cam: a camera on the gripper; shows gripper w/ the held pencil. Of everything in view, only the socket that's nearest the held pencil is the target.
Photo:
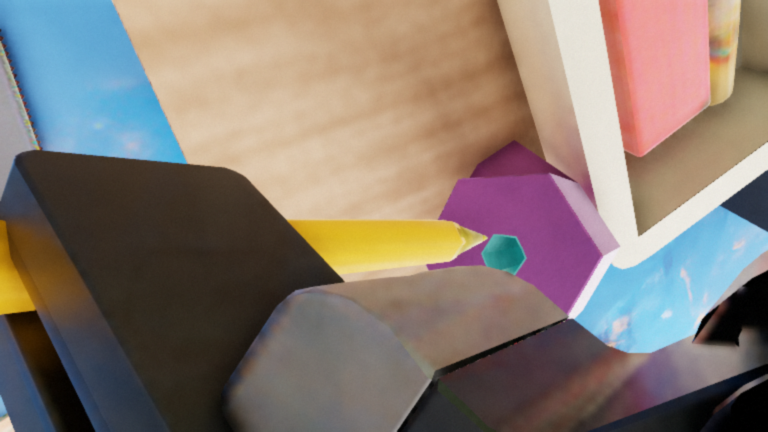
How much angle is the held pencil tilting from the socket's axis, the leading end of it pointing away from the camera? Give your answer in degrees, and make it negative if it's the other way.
-8

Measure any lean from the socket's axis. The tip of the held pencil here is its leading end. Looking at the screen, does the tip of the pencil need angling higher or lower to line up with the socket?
Higher

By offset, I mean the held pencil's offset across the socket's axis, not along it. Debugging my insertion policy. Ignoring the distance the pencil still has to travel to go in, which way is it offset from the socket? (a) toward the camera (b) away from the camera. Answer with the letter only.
a

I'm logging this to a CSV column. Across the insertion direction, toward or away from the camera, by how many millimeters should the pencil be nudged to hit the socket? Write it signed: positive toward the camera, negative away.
-3.0
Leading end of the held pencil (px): (486, 237)
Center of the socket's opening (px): (503, 255)
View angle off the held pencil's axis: 26°
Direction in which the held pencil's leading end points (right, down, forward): [0.60, 0.01, 0.80]

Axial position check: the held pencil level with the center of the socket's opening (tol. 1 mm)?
No
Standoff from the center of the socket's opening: 19.9 mm
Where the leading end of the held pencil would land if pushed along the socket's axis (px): (511, 235)
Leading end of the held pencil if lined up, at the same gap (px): (477, 261)
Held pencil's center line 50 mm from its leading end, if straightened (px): (369, 250)
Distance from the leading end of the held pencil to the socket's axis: 5.6 mm
